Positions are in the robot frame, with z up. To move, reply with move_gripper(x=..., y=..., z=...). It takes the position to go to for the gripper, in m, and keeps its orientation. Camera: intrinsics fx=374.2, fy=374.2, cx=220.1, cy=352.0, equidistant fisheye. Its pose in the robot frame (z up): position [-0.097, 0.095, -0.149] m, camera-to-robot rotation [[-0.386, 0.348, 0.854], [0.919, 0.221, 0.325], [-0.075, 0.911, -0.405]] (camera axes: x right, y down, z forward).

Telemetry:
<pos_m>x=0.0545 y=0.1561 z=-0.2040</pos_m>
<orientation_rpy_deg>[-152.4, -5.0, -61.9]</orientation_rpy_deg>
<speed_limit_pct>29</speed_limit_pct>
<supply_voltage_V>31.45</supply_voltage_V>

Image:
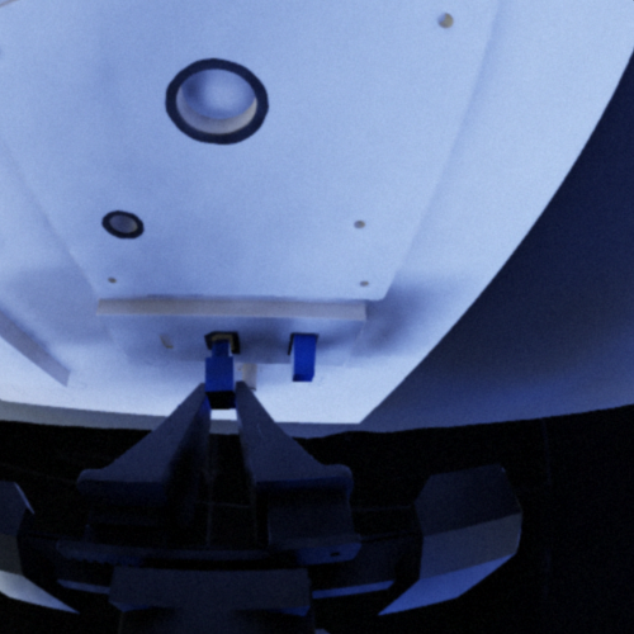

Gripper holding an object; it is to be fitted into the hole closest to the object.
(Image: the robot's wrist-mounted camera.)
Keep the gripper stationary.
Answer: move_gripper(x=0.0545, y=0.1561, z=-0.2040)
